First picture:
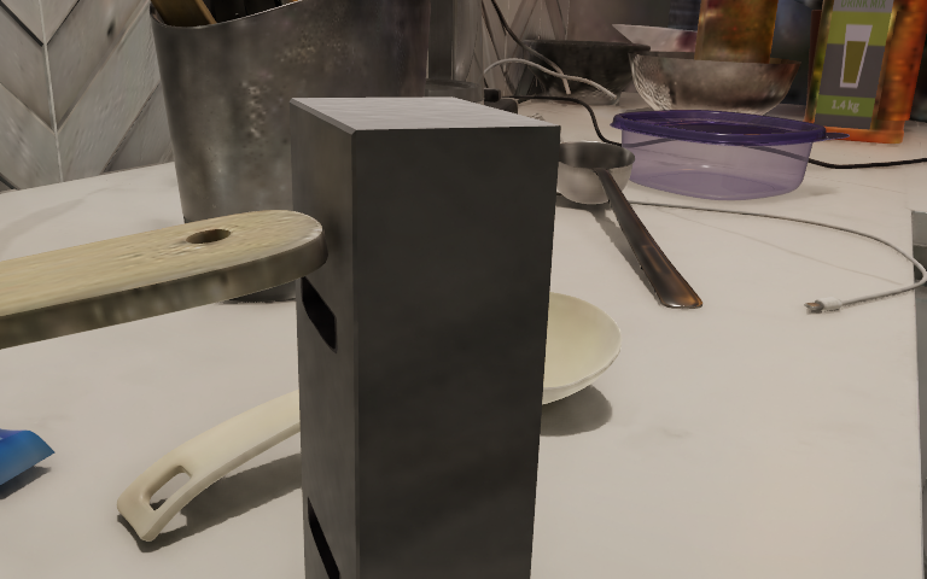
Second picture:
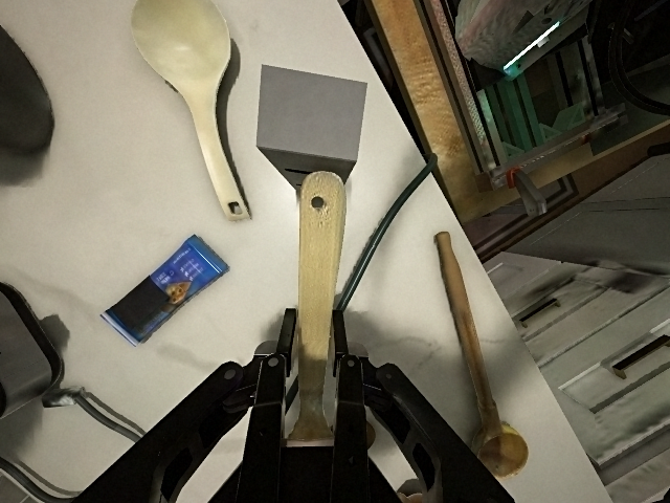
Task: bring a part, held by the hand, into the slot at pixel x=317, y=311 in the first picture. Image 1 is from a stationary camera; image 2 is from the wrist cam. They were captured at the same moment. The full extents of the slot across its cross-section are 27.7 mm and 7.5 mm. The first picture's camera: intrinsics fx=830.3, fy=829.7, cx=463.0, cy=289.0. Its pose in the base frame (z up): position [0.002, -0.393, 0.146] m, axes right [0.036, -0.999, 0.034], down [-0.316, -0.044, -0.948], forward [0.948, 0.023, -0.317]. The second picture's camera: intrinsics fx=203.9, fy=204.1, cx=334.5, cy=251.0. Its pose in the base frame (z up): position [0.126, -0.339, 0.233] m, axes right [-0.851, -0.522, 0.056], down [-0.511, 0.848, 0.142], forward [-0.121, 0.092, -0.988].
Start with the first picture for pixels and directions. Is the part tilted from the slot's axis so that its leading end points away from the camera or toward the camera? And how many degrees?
away, 1 degree
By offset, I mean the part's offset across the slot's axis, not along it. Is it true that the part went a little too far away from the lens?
No
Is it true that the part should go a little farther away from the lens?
Yes
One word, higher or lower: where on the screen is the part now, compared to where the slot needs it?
higher
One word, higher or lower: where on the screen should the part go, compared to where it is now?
lower
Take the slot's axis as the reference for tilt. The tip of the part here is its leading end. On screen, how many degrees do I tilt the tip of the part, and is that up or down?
9°, down
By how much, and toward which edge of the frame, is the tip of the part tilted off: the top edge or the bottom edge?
9° toward the top edge
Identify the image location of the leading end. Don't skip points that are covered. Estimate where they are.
(320, 234)
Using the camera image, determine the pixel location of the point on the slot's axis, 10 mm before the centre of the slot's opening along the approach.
(264, 317)
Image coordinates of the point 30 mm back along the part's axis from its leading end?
(140, 276)
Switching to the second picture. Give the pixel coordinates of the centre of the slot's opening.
(308, 173)
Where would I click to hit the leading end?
(324, 171)
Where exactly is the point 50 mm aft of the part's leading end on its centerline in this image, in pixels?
(320, 253)
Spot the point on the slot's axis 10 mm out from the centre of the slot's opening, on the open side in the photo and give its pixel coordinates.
(306, 188)
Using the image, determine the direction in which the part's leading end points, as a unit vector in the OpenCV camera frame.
[0.07, -0.96, -0.28]
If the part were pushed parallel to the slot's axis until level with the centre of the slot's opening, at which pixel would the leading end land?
(325, 168)
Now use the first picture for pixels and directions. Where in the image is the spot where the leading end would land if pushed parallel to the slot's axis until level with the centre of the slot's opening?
(329, 234)
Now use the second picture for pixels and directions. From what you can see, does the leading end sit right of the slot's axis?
yes
